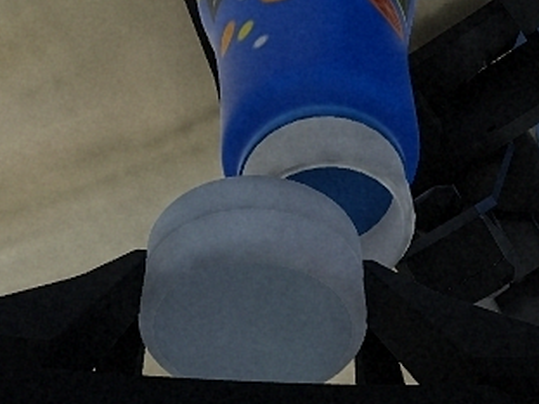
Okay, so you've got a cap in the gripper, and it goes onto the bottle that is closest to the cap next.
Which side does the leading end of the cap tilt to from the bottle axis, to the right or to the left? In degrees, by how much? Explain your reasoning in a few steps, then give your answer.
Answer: Leading end at [254, 256]
20 mm back along its center line: [252, 333]
If it were straight, that would be at [251, 327]
The difference has a component of 0.3 px to the right
At about 5.71 px/mm, that's 0.3 / 5.71 = 0.1 mm
Its tail end leans asin(0.1 / 20) = 0° that way
So: 0°
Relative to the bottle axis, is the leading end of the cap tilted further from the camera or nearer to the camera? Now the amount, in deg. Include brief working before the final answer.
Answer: If it were straight, the cap would be seen about 39° from end-on
It's seen about 43° from end-on
Its tail end leans 43 - 39 = 4° further from the camera, so its leading end points nearer to the camera
So: nearer, 4°
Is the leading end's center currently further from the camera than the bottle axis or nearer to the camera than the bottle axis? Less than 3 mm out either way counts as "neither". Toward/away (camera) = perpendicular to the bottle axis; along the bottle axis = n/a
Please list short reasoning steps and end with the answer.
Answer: Leading end at [254, 256], bottle at [326, 231]
Gap along the axis ≈ 5.8 mm
Pushed straight on, it lands at [254, 238]
Its miss has a component of 5.4 px further from the camera
Scale that way ≈ 4.03 px/mm
Offset = 5.4 / 4.03 = 1.3 mm
So: neither
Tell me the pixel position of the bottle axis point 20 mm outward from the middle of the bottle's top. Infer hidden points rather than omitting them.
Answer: [331, 298]
